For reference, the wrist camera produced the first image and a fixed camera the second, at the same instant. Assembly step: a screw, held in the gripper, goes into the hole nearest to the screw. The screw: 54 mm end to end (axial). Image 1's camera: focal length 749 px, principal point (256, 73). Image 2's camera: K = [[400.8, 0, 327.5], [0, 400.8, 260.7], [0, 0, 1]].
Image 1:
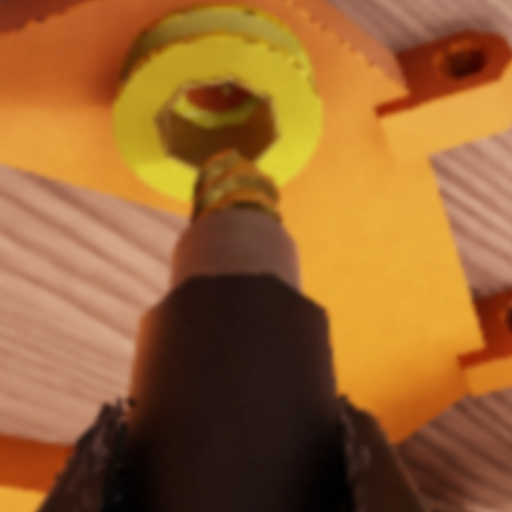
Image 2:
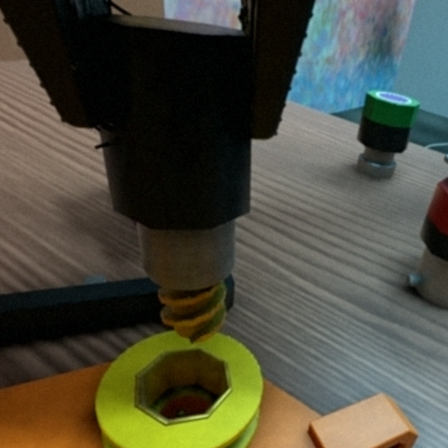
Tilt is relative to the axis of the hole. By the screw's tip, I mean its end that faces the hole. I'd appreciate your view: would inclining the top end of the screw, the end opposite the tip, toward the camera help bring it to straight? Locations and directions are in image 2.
Yes
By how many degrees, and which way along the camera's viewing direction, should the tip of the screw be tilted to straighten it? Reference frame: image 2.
3° away from the camera
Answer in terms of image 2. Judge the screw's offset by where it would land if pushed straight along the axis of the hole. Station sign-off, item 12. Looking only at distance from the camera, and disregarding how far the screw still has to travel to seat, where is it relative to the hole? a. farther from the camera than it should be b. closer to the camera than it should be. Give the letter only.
a
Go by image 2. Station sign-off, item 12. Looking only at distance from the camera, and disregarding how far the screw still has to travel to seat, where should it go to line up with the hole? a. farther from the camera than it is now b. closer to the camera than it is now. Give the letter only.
b
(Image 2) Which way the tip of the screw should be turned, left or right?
It should be turned to the left.
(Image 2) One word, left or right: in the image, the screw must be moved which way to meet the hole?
left
